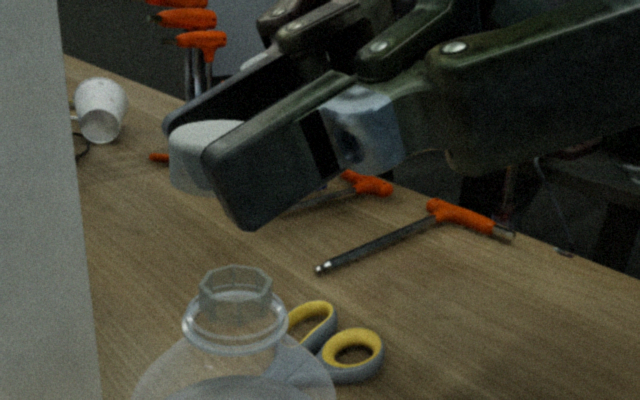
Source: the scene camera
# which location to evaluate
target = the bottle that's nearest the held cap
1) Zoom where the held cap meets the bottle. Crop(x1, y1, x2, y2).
crop(120, 10, 420, 310)
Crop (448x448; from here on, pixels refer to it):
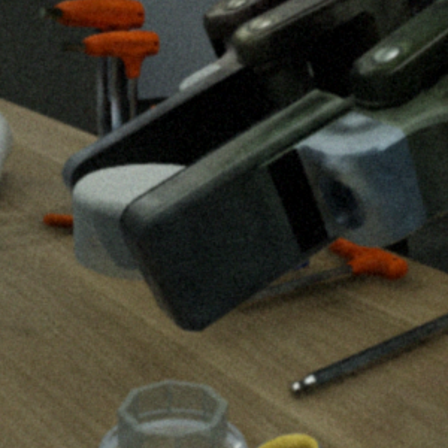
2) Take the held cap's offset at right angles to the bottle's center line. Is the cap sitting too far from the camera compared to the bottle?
No
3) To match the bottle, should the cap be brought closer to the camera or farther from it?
Farther
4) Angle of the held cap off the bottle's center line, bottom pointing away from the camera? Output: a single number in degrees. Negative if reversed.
1
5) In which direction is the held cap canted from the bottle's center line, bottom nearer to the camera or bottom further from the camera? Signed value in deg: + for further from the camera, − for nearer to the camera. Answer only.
1
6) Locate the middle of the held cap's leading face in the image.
[155, 250]
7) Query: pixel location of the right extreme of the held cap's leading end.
[232, 250]
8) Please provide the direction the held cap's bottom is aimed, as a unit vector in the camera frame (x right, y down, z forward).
[-0.06, 0.92, 0.40]
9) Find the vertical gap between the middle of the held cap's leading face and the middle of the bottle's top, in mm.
32.6
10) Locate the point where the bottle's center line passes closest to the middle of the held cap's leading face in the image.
[174, 240]
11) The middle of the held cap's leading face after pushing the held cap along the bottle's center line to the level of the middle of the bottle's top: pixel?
[155, 421]
